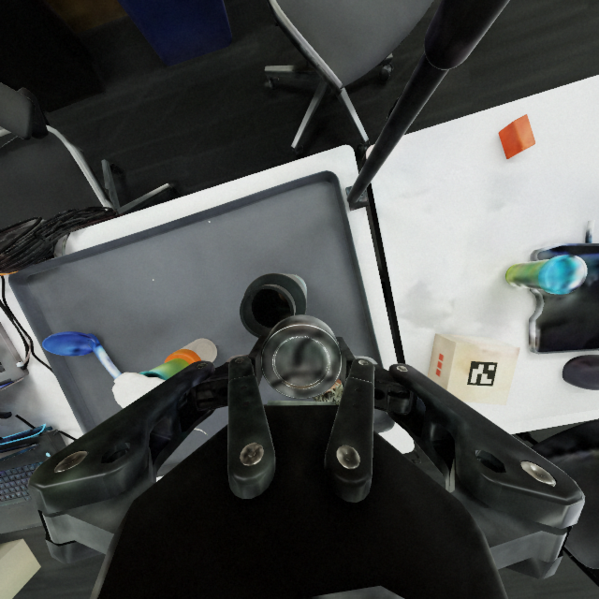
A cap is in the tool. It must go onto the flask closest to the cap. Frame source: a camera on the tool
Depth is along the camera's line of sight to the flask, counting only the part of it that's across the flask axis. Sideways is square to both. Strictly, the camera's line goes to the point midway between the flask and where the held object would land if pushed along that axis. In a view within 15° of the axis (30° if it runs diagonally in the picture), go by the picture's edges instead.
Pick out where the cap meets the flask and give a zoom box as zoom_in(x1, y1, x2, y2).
zoom_in(230, 200, 440, 410)
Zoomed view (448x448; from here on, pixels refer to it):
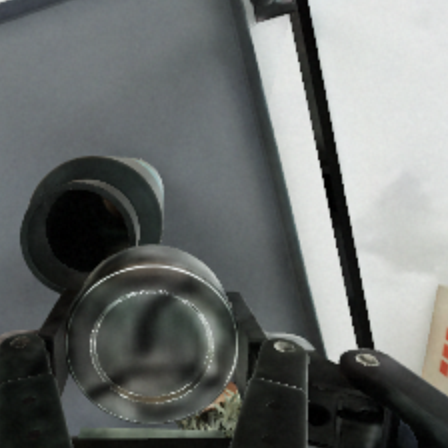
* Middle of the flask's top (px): (77, 241)
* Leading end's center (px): (151, 317)
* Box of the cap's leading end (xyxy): [76, 244, 227, 385]
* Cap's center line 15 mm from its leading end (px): (151, 337)
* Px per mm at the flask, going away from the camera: 2.3
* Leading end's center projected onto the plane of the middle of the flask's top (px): (153, 300)

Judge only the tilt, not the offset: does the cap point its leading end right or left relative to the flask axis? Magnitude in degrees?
Left, 2°

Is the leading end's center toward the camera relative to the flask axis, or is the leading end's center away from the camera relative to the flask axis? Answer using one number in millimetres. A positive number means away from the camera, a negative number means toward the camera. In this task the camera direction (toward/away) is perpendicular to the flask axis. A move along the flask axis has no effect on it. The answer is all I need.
11

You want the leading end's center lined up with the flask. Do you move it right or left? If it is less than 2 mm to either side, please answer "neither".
Left

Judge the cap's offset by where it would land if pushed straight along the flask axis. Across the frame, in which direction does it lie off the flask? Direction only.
right
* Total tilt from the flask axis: 3°
